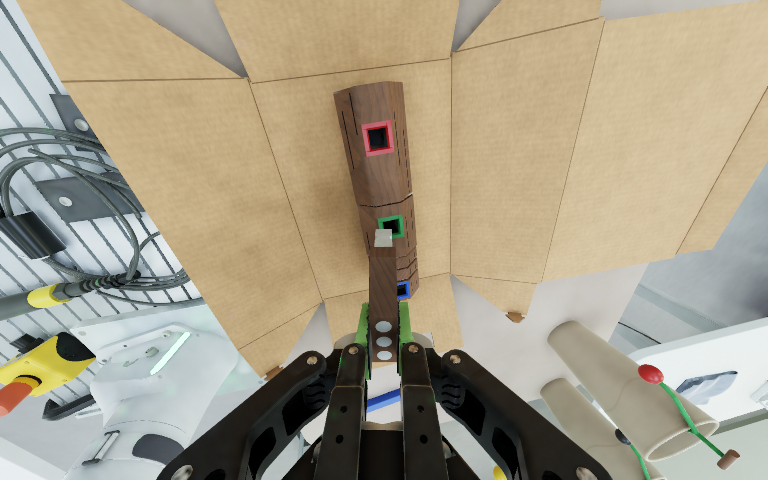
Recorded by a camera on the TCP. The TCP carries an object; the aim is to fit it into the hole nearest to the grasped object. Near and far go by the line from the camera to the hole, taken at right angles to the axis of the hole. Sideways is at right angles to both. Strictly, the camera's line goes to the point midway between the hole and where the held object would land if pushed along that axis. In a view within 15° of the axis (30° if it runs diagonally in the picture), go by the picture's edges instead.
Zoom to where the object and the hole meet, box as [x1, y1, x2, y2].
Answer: [340, 190, 440, 290]
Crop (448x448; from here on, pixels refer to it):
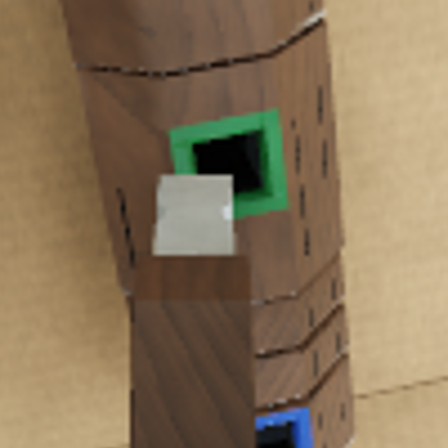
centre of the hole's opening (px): [230, 169]
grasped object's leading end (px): [196, 197]
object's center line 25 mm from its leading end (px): [194, 273]
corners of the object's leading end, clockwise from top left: [166, 171], [224, 170], [225, 221], [168, 222]
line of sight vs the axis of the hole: 26°
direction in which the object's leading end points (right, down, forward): [0.01, -0.49, 0.87]
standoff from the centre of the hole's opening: 15.7 mm
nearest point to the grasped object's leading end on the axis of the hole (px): [247, 204]
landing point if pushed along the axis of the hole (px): [182, 162]
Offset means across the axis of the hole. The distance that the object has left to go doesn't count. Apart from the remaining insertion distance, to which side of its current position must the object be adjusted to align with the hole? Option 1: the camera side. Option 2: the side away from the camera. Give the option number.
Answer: 2
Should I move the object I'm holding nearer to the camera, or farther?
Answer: I should move it farther.
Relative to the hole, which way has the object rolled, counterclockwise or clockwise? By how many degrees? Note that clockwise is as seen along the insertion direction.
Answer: 6° clockwise
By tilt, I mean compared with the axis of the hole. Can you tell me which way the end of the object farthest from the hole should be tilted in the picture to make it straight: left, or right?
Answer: Right
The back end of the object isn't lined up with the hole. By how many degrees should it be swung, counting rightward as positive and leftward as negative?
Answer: +10°
